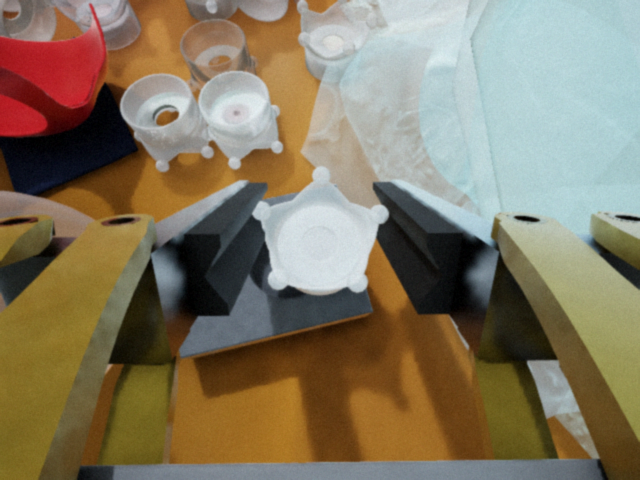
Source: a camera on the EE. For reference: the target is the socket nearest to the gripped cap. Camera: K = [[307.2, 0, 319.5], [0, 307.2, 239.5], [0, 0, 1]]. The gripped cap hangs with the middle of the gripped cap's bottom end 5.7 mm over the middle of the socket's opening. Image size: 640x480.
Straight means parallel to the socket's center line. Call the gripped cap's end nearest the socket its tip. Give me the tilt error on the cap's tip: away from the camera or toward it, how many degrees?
Toward the camera, 2°

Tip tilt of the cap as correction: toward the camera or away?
As correction, the tip should be tilted 2° away from the camera.

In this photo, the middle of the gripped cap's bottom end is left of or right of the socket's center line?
Right
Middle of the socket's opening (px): [287, 257]
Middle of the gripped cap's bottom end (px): [319, 253]
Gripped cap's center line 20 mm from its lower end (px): [319, 238]
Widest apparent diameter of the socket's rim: 83 px
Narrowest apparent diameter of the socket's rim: 78 px
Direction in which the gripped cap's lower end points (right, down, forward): [0.00, 0.35, 0.94]
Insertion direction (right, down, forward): [0.00, 0.32, 0.95]
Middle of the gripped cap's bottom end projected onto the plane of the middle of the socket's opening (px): [319, 257]
